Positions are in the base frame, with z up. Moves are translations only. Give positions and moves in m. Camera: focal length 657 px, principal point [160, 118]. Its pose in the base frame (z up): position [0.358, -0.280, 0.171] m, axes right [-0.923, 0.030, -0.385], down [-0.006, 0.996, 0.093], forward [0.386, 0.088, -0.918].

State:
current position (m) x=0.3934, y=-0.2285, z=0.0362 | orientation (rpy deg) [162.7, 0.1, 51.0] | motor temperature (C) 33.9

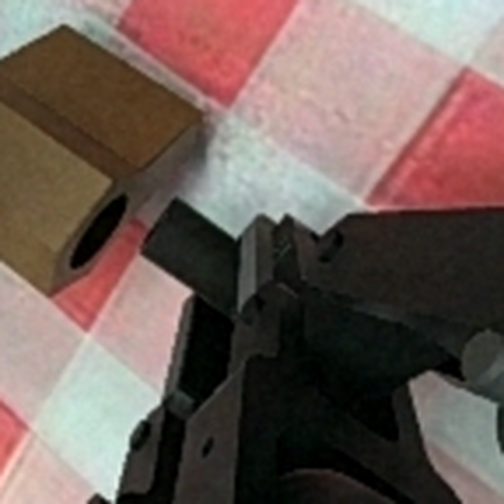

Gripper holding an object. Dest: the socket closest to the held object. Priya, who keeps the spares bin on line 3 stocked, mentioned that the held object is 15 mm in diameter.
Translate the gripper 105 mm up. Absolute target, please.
x=0.3934, y=-0.2285, z=0.1412
